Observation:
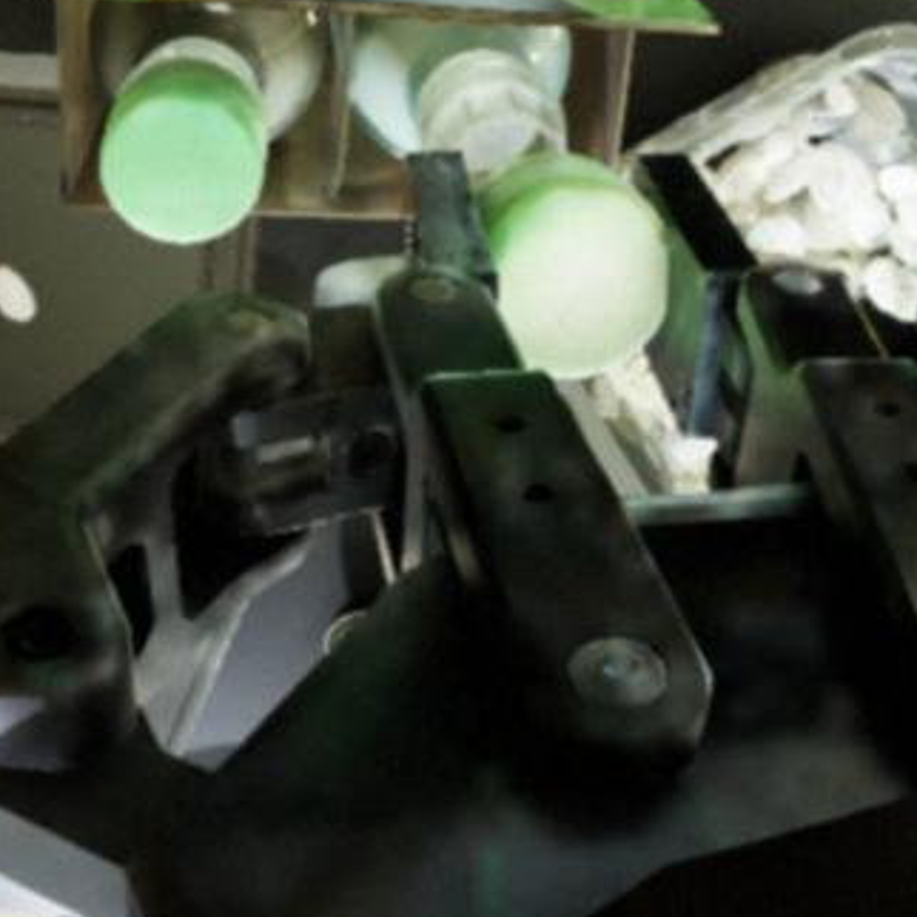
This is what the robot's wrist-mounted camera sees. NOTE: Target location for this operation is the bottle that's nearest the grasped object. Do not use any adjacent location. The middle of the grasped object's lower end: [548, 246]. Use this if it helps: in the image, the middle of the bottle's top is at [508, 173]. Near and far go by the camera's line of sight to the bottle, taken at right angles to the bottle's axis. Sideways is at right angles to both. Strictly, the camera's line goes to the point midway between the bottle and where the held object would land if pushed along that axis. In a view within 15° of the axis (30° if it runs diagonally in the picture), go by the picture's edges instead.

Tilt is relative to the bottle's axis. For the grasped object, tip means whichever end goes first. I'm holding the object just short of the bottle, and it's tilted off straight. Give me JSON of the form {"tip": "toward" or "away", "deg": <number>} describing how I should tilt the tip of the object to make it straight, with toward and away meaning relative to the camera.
{"tip": "toward", "deg": 10}

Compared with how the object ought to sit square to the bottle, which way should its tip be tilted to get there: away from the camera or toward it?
Toward it

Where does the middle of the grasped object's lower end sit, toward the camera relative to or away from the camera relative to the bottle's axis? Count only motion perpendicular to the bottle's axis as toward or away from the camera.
Toward
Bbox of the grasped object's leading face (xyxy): [453, 151, 640, 337]
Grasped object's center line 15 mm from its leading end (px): [570, 275]
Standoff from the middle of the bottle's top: 34.5 mm
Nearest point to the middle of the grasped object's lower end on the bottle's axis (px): [551, 267]
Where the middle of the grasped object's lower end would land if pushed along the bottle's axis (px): [506, 155]
